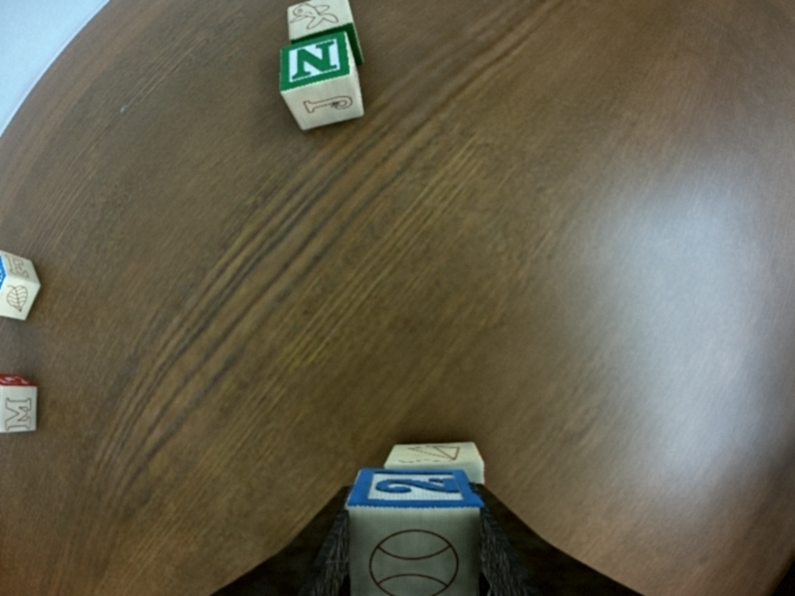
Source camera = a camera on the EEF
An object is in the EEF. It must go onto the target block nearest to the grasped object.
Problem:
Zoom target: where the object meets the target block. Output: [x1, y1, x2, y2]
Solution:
[300, 376, 520, 596]
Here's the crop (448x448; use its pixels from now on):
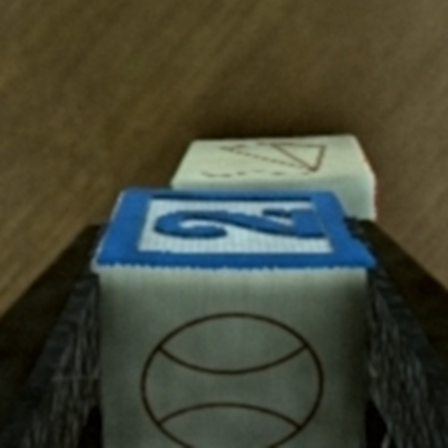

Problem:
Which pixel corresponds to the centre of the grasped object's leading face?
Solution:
(227, 285)

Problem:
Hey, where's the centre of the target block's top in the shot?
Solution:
(274, 276)

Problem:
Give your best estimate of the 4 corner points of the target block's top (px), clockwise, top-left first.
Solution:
(166, 182), (377, 175), (376, 357), (175, 362)

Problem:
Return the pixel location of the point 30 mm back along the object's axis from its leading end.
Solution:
(232, 388)

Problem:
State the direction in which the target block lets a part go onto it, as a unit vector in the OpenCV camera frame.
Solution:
[0.10, 0.17, 0.98]

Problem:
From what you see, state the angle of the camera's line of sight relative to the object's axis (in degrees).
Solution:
23.3°

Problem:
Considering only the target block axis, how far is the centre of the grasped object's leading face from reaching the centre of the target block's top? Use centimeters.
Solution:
0.28 cm

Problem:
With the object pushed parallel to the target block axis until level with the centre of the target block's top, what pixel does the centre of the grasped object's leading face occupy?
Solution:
(228, 278)

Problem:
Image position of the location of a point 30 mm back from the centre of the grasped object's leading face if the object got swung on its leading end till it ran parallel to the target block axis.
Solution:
(208, 386)

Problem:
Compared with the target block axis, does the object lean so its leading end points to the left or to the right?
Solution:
left

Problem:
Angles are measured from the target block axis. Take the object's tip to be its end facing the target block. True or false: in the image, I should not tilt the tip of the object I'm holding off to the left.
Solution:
True

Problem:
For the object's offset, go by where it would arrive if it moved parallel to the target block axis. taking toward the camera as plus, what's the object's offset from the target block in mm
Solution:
-0.9 mm

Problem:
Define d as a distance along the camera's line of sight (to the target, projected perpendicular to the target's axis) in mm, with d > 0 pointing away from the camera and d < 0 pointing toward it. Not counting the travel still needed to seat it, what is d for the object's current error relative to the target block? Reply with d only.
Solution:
0.9

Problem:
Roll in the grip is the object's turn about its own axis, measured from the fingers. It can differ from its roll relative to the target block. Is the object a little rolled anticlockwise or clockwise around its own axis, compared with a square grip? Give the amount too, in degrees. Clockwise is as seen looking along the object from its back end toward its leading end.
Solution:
clockwise, 1.8°

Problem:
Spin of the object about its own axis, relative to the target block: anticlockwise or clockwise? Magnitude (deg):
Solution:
clockwise, 3.3°

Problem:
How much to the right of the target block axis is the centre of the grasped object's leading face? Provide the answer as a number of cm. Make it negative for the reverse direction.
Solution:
-0.66

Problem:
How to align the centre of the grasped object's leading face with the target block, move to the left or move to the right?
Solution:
right
